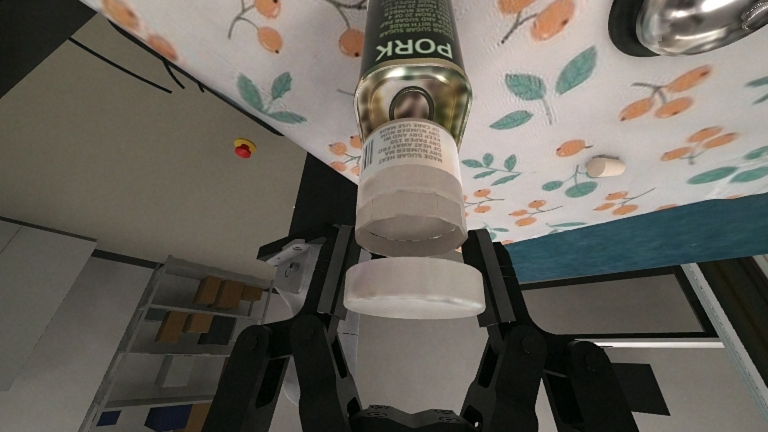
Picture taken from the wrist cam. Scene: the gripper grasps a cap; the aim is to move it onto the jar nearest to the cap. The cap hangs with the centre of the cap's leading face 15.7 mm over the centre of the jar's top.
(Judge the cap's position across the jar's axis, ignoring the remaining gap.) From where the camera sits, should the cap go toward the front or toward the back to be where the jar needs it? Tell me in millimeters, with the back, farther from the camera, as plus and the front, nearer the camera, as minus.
-3.4 mm

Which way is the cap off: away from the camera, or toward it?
away
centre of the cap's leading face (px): [412, 278]
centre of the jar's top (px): [409, 240]
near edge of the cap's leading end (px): [412, 256]
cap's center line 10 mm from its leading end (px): [412, 303]
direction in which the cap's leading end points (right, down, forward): [0.04, -0.88, 0.47]
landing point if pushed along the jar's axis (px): [411, 243]
